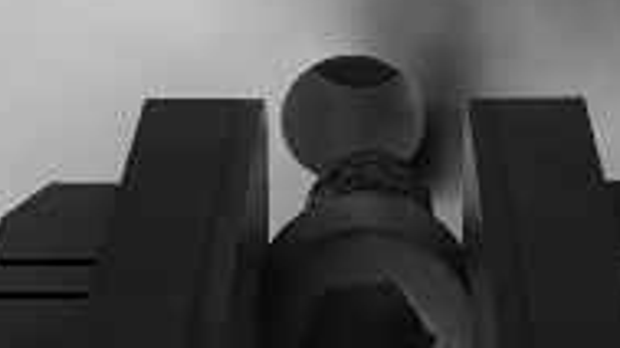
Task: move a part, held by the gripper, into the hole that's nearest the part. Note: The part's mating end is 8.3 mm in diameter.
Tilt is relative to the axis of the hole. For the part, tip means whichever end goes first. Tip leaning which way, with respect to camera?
Away from the camera.
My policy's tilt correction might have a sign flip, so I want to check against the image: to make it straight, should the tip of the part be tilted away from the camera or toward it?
The tip should be tilted toward the camera.
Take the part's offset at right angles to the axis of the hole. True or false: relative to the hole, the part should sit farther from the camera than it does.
False
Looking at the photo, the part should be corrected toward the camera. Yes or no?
Yes
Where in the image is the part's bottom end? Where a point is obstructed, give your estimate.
x=369, y=213
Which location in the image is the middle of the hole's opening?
x=352, y=120
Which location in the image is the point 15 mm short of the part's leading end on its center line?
x=366, y=277
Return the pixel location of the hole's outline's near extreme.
x=356, y=56
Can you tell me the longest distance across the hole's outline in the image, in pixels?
139
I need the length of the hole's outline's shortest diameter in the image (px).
125
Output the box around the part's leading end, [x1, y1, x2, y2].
[304, 149, 433, 277]
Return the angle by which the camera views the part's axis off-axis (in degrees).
14.3
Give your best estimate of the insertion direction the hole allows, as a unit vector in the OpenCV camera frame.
[0.00, -0.30, 0.95]
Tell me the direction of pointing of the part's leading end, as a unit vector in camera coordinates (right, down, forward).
[-0.02, -0.04, 1.00]
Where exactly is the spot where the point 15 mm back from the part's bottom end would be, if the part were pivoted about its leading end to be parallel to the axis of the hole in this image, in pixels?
x=362, y=340
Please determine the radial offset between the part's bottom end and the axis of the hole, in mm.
6
